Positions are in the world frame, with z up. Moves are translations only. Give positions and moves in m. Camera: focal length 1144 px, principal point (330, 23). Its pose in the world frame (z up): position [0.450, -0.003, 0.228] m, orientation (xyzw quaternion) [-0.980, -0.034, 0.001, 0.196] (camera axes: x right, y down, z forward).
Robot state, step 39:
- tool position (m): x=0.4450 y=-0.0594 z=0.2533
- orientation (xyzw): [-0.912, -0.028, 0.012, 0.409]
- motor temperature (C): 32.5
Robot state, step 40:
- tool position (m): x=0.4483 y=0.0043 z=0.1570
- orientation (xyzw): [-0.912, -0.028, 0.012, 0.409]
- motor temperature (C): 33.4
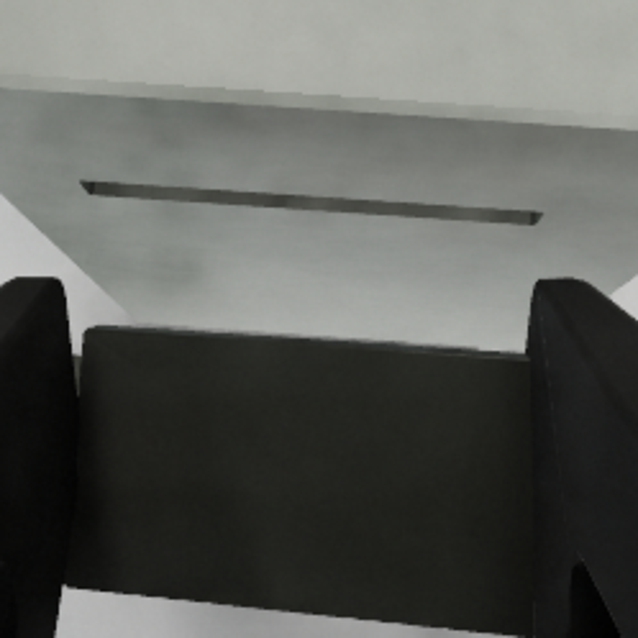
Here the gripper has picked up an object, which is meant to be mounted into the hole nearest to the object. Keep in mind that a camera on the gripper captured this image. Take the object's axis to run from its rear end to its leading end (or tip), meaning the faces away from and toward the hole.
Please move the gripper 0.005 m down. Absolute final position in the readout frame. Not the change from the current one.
x=0.4483 y=0.0043 z=0.1520
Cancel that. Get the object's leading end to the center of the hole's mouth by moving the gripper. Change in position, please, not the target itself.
x=-0.0005 y=0.0085 z=0.0000
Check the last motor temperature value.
33.4 C
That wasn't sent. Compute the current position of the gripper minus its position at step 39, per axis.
x=0.0033 y=0.0637 z=-0.0963
